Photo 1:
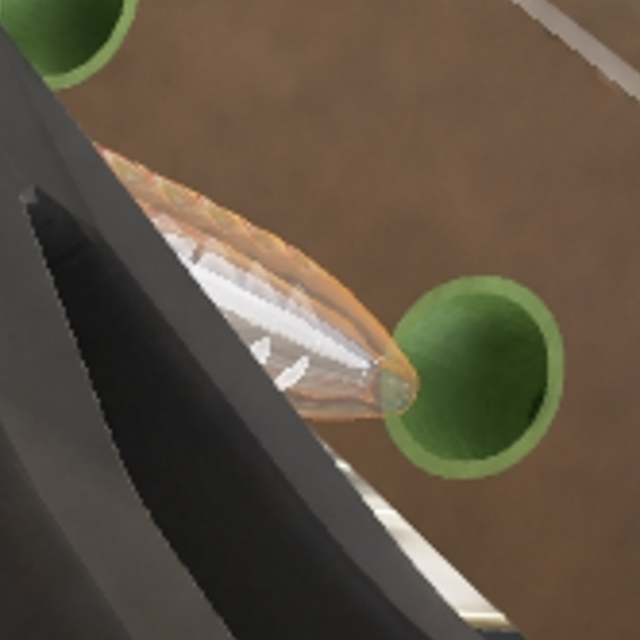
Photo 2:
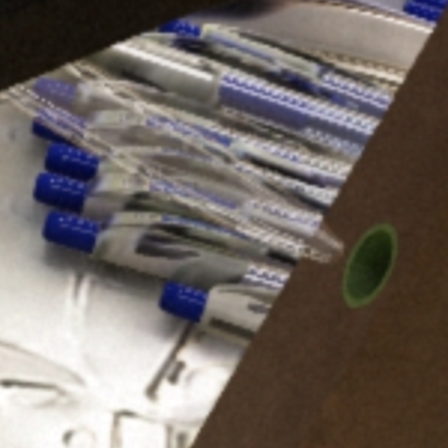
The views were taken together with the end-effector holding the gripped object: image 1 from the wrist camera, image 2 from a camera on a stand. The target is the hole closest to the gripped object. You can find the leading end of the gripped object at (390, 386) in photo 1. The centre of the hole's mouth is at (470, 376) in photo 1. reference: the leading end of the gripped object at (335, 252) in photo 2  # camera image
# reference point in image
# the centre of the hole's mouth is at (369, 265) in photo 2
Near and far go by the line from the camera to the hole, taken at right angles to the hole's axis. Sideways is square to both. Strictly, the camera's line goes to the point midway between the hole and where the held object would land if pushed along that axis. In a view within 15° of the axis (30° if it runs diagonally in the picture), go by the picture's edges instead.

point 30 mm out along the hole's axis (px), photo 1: (200, 254)
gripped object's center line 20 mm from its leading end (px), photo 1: (230, 312)
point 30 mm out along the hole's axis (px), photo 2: (185, 177)
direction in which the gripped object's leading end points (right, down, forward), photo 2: [0.77, 0.36, 0.53]
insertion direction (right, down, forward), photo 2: [0.80, 0.28, 0.53]
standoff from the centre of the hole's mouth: 6.8 mm
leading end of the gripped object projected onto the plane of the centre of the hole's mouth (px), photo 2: (376, 272)
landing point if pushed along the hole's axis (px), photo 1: (446, 410)

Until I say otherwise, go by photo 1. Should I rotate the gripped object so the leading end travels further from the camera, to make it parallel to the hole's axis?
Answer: no

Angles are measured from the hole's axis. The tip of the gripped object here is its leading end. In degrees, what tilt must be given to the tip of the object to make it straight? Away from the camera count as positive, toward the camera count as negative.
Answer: -4°

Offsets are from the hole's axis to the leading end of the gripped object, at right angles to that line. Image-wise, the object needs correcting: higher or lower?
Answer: Higher

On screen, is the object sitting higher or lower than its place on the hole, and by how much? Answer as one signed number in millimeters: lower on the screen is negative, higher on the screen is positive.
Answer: -2.4 mm

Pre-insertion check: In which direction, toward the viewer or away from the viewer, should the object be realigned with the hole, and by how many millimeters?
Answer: Toward the viewer, 0.6 mm

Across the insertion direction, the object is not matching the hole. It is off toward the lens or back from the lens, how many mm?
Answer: Back from the lens, 0.6 mm.
